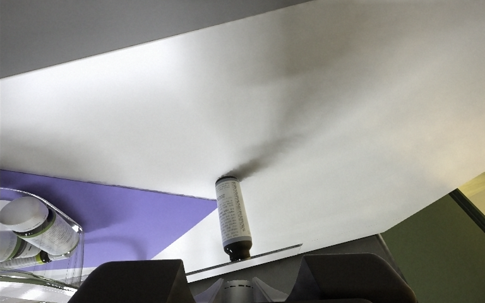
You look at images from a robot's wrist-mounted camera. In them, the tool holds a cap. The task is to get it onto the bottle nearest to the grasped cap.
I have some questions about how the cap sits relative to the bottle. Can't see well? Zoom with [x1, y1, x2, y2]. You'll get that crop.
[180, 203, 280, 303]
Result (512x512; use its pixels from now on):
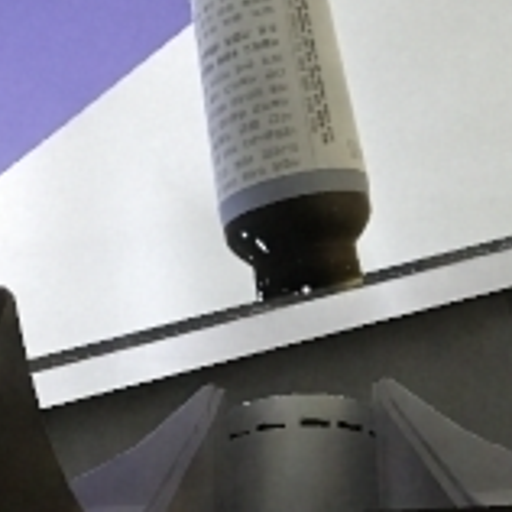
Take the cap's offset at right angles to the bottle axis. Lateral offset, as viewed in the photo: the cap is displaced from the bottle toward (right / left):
Left
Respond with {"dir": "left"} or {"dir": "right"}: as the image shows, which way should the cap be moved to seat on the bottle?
{"dir": "right"}
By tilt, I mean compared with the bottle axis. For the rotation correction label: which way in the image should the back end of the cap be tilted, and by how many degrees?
Right, 9°
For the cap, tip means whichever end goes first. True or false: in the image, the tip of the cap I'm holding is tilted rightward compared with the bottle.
True
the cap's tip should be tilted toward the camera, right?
yes
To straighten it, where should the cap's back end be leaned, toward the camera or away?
It should be leaned away from the camera.
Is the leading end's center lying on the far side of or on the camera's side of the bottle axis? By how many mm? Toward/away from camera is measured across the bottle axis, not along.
Unclear from this view: probably between 5 mm to the camera's side and 7 mm to the far side. I'd look again from closer, or from another side.
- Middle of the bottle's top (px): (310, 290)
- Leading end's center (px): (299, 416)
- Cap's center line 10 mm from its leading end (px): (300, 506)
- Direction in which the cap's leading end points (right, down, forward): [-0.03, -0.67, 0.74]
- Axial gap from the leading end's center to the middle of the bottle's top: 15 mm
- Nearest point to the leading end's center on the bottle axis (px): (331, 410)
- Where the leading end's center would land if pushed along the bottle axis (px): (280, 295)
